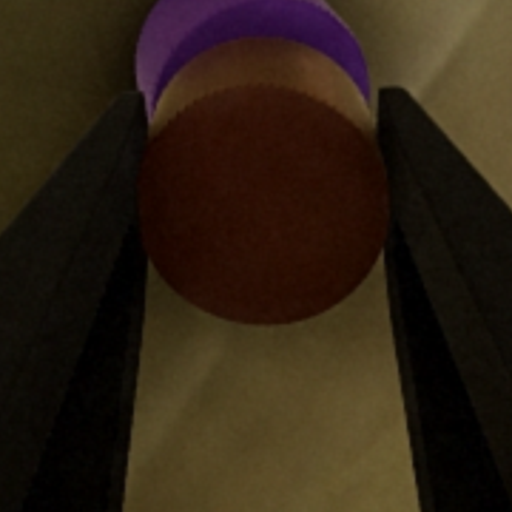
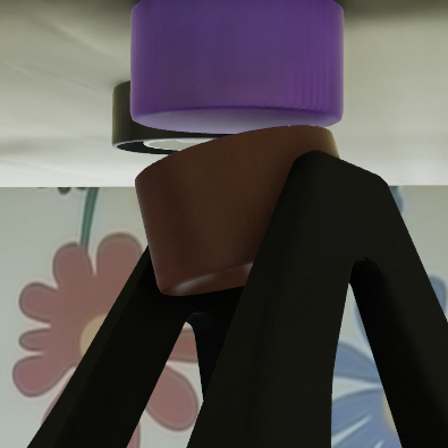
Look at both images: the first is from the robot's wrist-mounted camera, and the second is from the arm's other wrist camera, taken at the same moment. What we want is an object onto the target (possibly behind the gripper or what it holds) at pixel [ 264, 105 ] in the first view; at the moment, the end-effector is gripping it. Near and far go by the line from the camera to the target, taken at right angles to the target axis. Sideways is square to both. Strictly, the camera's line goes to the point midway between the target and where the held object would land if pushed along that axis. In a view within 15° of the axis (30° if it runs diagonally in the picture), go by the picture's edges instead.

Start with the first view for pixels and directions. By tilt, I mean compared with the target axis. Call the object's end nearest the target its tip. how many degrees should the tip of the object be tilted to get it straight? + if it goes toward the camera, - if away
+11°

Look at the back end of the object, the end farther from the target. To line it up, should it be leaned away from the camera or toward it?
Away

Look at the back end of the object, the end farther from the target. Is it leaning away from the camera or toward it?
Toward it

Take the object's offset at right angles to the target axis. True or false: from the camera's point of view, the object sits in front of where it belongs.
False

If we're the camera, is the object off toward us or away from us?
away from us

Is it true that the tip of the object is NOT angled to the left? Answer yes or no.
yes

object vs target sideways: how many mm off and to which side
3 mm, left
